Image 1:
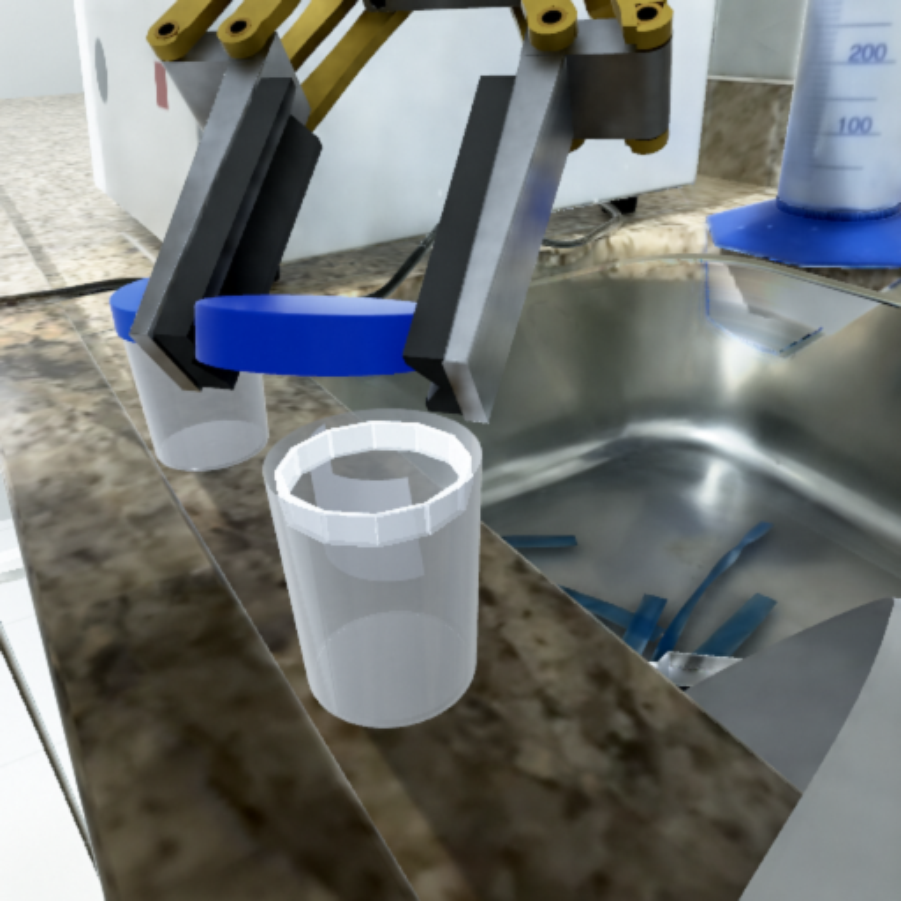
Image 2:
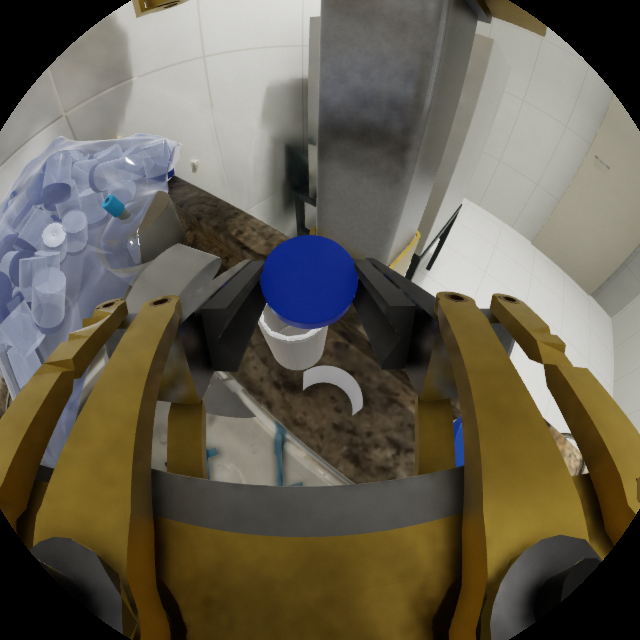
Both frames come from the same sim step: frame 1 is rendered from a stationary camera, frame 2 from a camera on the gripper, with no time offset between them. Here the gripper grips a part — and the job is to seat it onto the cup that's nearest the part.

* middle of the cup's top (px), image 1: (373, 464)
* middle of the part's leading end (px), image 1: (319, 357)
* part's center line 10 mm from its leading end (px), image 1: (319, 304)
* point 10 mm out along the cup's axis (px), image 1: (369, 419)
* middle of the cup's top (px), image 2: (292, 307)
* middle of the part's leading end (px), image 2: (309, 284)
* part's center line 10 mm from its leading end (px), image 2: (309, 275)
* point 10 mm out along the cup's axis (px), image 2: (291, 297)
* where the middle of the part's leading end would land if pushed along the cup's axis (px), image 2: (309, 308)
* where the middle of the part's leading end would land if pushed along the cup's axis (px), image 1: (331, 456)
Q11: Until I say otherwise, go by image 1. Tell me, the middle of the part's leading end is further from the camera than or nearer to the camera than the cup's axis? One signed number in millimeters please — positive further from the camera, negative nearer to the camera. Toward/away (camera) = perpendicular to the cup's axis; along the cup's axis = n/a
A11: 4.9
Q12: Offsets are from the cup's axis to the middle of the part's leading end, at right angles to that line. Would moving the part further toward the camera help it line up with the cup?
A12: Yes
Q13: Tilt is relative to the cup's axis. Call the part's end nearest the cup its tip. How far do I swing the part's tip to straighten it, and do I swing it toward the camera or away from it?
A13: 13.6°, away from the camera
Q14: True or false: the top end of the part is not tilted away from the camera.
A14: False
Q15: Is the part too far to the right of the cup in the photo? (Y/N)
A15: N
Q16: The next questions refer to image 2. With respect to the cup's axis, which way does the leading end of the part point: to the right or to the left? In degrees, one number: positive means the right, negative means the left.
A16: 1.0
